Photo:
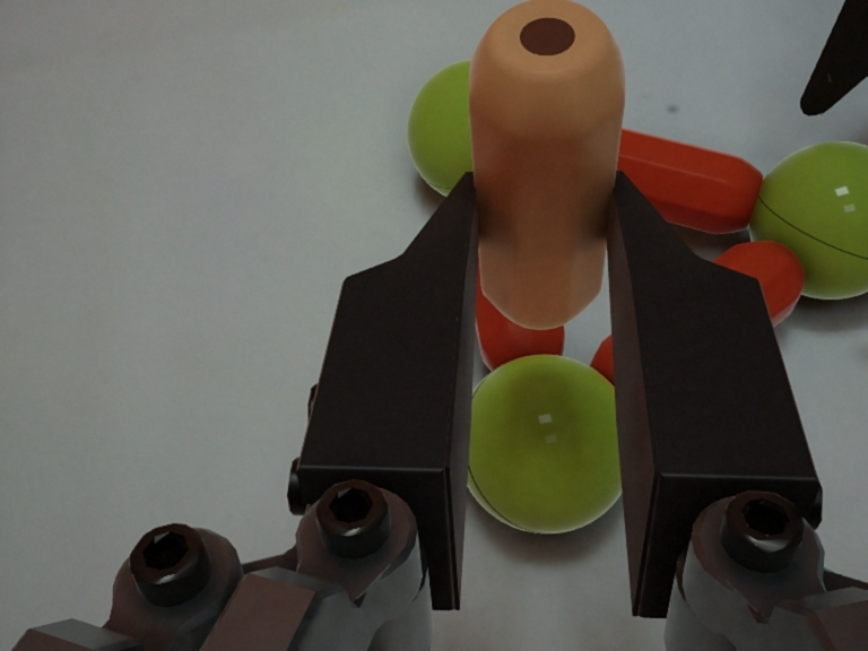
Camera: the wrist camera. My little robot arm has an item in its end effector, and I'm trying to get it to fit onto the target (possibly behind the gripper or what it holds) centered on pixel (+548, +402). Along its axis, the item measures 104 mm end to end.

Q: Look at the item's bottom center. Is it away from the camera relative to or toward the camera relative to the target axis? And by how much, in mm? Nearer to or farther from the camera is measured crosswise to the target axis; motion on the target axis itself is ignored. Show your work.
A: Bottom at [537, 378], target at [548, 402]
Gap along the axis ≈ 2.4 mm
Pushed straight on, it lands at [537, 384]
Its miss has a component of 17.3 px away from the camera
Scale that way ≈ 4.91 px/mm
Offset = 17.3 / 4.91 = 3.5 mm
Final answer: Away, 3.5 mm

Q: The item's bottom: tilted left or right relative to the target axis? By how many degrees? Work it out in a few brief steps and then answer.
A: Bottom at [537, 378]
50 mm back along its center line: [542, 197]
If it were straight, that would be at [547, 197]
The difference has a component of 5.3 px left
At about 7.55 px/mm, that's 5.3 / 7.55 = 0.7 mm
Its upper end leans asin(0.7 / 50) = 1° that way, so its bottom points right
Final answer: Right, 1°

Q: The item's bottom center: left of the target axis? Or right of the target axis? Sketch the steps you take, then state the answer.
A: Bottom at [537, 378], target at [548, 402]
Gap along the axis ≈ 2.4 mm
Pushed straight on, it lands at [537, 384]
Its miss has a component of 11.5 px left
Scale that way ≈ 5.59 px/mm
Offset = 11.5 / 5.59 = 2.1 mm
Final answer: Left

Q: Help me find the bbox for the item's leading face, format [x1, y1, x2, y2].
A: [456, 309, 620, 453]

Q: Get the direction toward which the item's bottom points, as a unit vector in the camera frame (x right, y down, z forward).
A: [0.08, 0.53, 0.84]

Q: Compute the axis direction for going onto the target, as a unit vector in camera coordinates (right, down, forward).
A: [0.07, 0.53, 0.85]

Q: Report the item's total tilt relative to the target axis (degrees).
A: 1°
